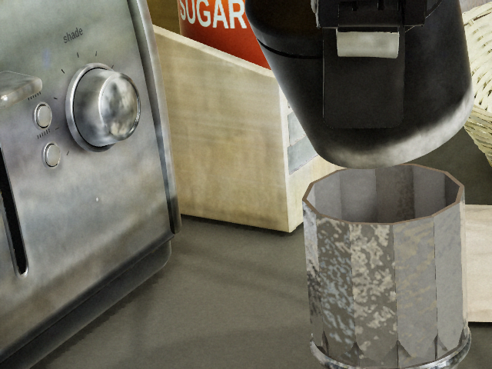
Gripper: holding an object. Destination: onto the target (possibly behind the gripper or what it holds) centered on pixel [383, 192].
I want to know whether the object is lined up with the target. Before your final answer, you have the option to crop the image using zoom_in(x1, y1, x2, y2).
zoom_in(212, 50, 492, 330)
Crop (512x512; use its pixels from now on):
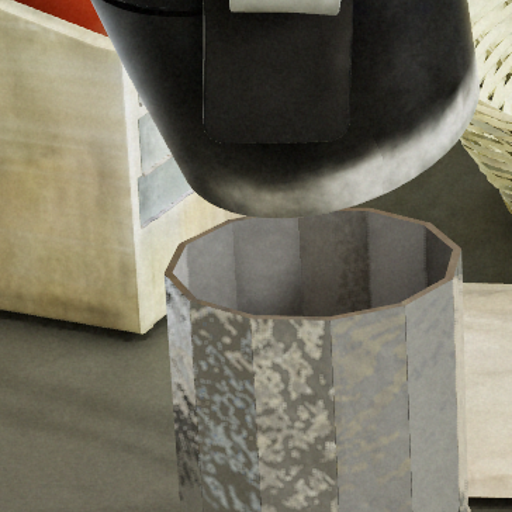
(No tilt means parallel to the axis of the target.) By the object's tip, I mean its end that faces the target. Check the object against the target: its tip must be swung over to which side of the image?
Left
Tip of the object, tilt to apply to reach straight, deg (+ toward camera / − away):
13.2°
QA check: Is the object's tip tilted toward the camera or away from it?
The tip is tilted 13.2° away from the camera.
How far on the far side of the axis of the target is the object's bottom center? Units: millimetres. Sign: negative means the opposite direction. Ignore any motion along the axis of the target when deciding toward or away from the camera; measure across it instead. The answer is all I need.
-4
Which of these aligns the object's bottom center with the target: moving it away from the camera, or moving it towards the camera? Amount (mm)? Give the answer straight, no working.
4 mm away
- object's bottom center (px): [329, 124]
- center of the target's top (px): [313, 260]
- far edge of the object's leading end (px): [317, 44]
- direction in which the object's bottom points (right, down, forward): [0.32, 0.78, 0.55]
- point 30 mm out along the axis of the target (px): [305, 91]
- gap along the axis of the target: 25 mm
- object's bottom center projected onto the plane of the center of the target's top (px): [336, 268]
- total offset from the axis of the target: 5 mm
